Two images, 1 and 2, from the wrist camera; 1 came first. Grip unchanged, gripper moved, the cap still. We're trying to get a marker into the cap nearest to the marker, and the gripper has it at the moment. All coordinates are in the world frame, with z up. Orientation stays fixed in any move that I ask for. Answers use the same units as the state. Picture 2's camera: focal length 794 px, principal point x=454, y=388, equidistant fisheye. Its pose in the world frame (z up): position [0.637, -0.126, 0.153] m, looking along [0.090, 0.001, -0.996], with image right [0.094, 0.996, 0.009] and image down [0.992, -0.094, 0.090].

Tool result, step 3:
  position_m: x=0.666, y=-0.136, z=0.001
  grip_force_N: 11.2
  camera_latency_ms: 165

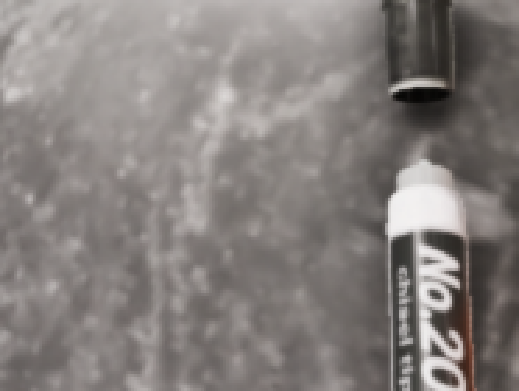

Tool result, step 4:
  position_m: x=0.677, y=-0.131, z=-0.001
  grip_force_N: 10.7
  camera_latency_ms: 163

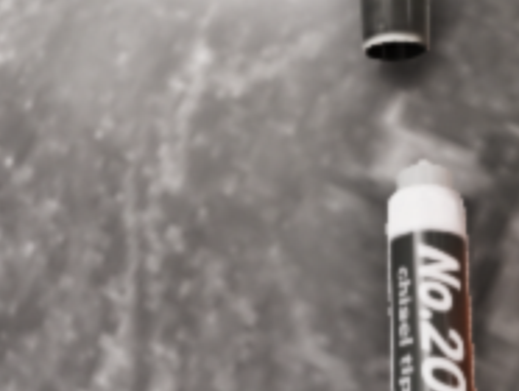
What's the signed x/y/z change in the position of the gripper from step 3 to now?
x=0.011, y=0.005, z=-0.002
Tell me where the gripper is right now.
x=0.677, y=-0.131, z=-0.001
